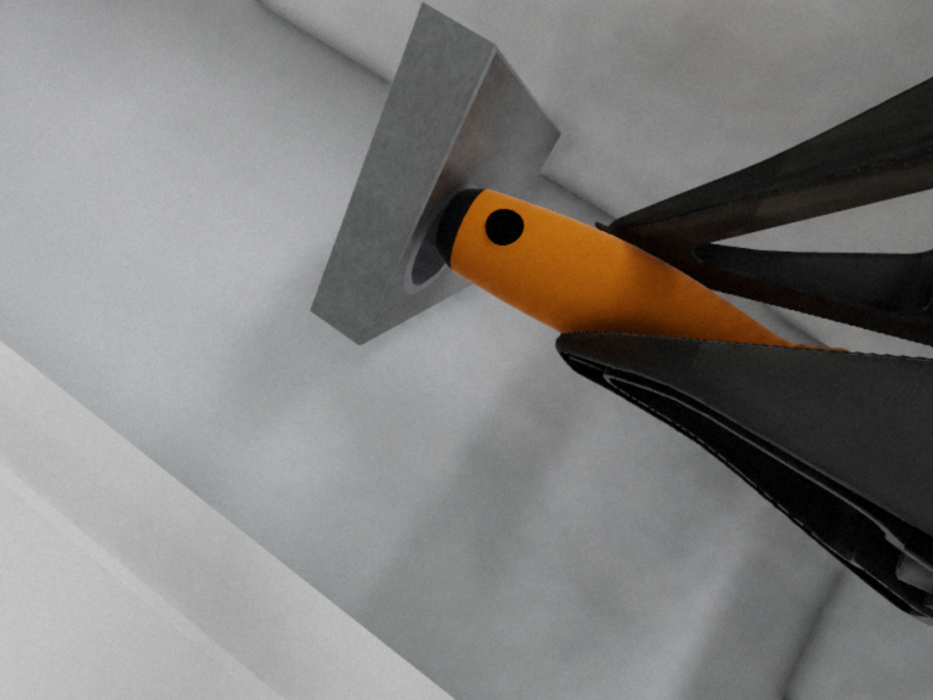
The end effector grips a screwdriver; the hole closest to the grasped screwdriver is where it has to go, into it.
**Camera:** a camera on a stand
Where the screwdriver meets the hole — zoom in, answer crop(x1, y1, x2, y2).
crop(300, 50, 720, 470)
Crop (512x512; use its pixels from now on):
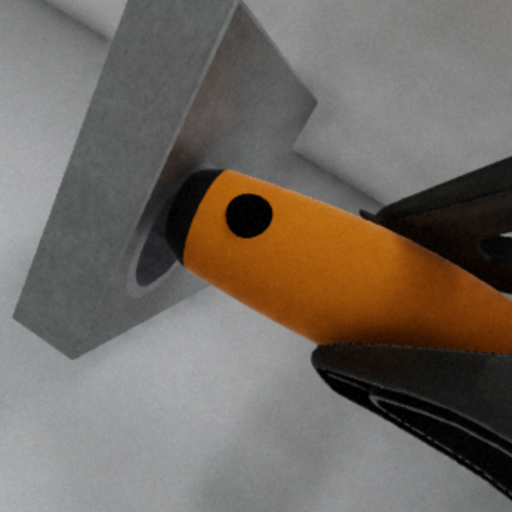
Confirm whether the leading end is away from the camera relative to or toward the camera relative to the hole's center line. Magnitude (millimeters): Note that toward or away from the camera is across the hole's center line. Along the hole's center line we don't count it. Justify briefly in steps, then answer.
Leading end at (183, 209), hole at (173, 234)
Gap along the axis ≈ 1.6 mm
Pushed straight in, it lands at (177, 206)
Its miss has a component of 10.4 px toward the camera
Scale that way ≈ 1.37 px/mm
Offset = 10.4 / 1.37 = 7.6 mm
Answer: toward, 7.6 mm
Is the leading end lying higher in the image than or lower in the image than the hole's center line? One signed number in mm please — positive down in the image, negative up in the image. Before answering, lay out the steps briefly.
Leading end at (183, 209), hole at (173, 234)
Gap along the axis ≈ 1.6 mm
Pushed straight in, it lands at (177, 206)
Its miss has a component of 26.0 px up in the image
Scale that way ≈ 4.56 px/mm
Offset = 26.0 / 4.56 = 5.7 mm
Answer: -5.7
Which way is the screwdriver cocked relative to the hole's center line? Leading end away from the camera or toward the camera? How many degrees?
away, 2°
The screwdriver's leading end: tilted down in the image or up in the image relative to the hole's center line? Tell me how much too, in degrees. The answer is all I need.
down, 7°
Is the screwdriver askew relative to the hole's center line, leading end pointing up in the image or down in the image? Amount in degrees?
down, 7°
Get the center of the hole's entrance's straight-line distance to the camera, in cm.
11.8 cm
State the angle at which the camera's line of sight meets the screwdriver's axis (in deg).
71°
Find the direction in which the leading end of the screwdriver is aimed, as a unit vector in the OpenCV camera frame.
[-0.87, -0.46, 0.16]
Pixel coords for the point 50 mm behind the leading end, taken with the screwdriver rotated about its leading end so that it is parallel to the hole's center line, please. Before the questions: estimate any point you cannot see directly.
(382, 339)
